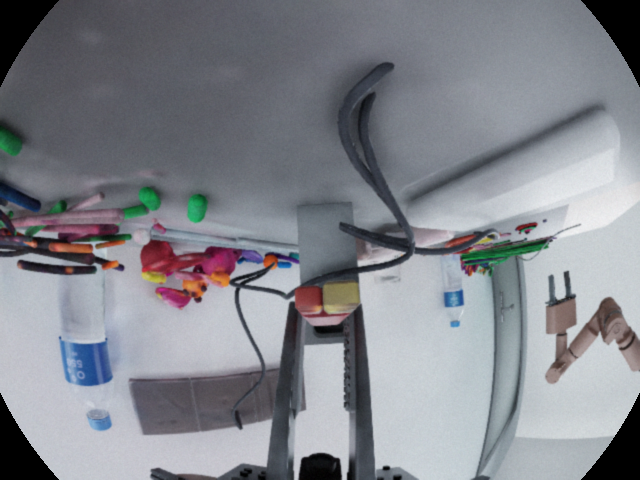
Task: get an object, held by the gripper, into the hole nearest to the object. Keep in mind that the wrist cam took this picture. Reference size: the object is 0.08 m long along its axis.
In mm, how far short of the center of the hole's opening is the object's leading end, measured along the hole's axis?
Hard to tell when looking along the axis: roughly 0 to 15 mm. A side view would settle it.
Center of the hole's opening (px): (331, 327)

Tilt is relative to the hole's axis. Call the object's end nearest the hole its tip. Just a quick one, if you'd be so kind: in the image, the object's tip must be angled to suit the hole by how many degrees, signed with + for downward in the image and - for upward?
-11°

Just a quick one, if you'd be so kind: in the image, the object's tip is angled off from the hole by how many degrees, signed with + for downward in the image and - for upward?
+11°
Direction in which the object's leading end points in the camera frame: [0.02, 0.39, 0.92]
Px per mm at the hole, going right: 1.6
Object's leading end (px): (325, 317)
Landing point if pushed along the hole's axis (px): (325, 316)

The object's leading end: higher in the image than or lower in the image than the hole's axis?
Higher

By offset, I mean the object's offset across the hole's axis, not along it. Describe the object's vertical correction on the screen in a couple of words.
Move it down
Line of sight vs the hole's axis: 9°
